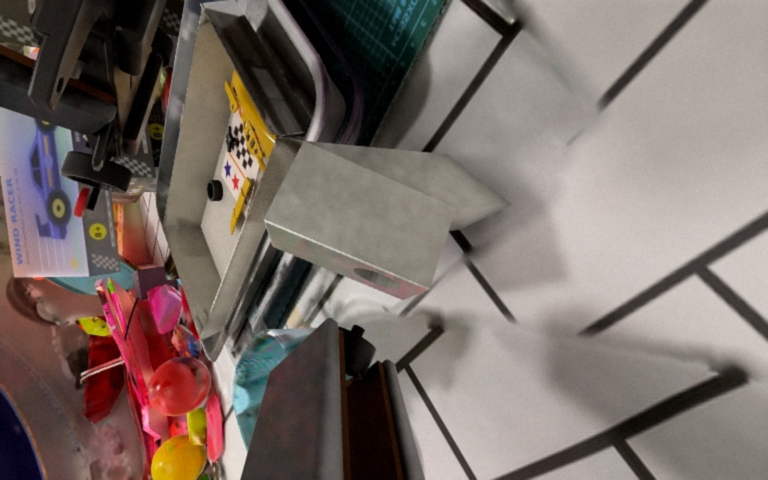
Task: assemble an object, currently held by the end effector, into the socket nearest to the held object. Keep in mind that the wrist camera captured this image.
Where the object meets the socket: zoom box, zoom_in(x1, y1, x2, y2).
zoom_in(270, 220, 450, 400)
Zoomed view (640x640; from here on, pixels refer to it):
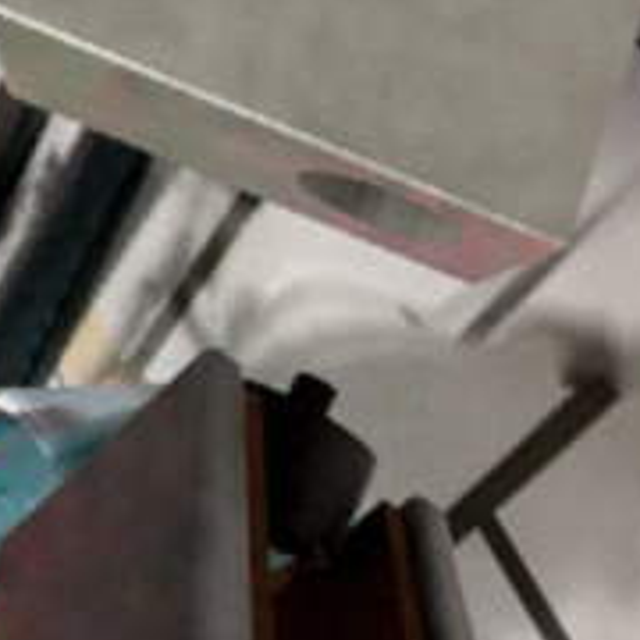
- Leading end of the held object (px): (317, 383)
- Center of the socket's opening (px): (380, 209)
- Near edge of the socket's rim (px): (388, 189)
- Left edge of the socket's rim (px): (297, 177)
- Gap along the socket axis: 18.5 mm
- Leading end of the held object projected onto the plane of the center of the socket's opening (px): (390, 192)
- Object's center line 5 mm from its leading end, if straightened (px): (296, 438)

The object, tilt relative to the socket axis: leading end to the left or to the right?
Right

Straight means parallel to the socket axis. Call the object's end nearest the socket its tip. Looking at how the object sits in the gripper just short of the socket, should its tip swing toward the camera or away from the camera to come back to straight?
Its tip should swing 10.3° toward the camera.

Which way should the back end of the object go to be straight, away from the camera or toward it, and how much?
Away from the camera, 10.3 degrees.

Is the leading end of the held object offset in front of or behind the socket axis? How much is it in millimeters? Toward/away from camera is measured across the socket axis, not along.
8.0 mm in front
